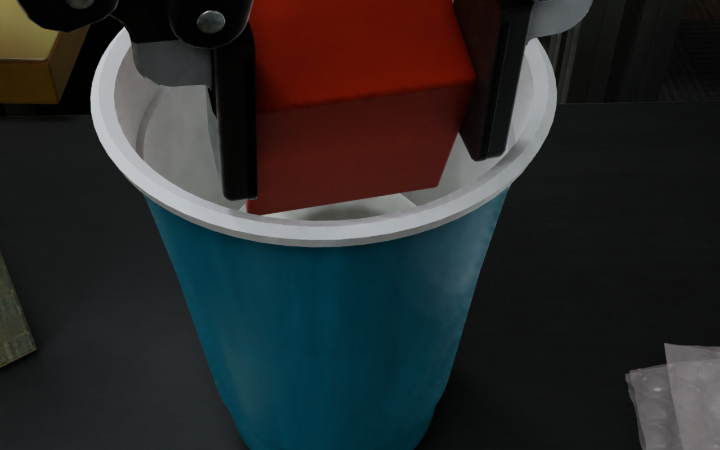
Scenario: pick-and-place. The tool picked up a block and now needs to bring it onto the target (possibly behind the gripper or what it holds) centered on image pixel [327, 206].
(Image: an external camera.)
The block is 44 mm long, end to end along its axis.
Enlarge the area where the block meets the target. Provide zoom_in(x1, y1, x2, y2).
zoom_in(200, 0, 540, 340)
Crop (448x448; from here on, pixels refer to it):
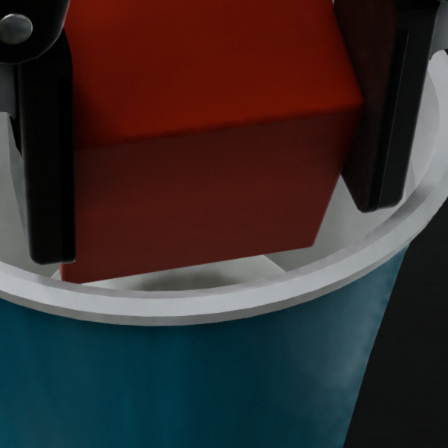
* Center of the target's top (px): (168, 271)
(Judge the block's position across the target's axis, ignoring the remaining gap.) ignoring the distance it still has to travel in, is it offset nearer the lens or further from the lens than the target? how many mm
further from the lens, 2 mm
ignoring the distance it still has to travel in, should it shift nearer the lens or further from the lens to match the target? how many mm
nearer the lens, 2 mm
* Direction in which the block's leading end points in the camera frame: [-0.10, 0.43, 0.90]
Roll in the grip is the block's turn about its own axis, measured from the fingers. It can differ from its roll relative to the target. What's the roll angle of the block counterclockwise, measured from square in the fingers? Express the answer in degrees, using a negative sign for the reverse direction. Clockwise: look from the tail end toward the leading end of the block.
0
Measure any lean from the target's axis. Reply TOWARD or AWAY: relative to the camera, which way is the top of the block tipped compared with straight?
TOWARD
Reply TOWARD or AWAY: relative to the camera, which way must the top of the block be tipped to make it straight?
AWAY
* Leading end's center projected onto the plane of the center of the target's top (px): (166, 266)
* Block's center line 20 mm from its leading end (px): (172, 93)
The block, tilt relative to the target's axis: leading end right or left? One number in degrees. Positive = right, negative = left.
-5
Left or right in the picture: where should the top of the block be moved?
Left
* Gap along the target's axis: 26 mm
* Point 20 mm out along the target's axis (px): (166, 191)
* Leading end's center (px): (164, 158)
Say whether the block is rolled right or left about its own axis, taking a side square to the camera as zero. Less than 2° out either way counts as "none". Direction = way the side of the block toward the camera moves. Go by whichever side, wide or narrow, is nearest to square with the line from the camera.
Right
